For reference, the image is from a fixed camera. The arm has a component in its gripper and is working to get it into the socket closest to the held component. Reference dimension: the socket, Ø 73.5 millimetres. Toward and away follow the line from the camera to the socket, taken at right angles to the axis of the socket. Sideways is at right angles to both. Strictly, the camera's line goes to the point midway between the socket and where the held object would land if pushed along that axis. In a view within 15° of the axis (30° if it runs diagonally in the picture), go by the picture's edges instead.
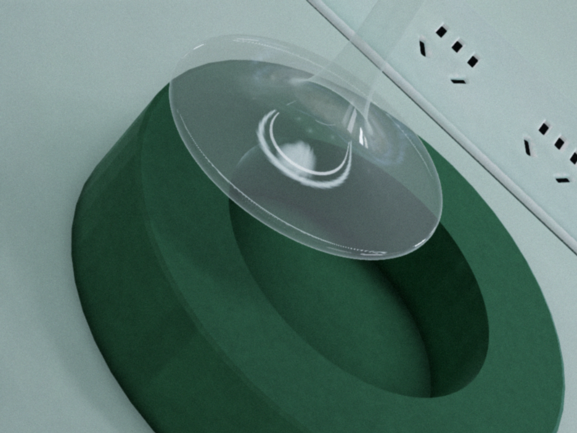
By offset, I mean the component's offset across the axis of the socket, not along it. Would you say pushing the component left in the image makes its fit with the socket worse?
Yes
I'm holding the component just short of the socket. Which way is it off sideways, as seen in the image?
Left.
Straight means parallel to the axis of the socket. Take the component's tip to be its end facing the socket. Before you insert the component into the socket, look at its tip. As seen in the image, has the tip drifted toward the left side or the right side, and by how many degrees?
The right side, 8 degrees
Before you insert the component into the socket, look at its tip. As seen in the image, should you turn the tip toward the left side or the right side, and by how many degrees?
The left side, 8 degrees
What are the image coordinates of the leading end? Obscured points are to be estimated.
[305, 148]
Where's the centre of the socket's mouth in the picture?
[363, 263]
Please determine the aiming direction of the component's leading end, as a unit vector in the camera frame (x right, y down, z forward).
[-0.49, 0.66, 0.57]
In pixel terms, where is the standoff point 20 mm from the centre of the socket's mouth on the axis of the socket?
[415, 211]
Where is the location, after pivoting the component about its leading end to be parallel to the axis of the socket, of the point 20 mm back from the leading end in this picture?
[358, 92]
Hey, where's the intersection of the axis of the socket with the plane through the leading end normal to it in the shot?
[404, 222]
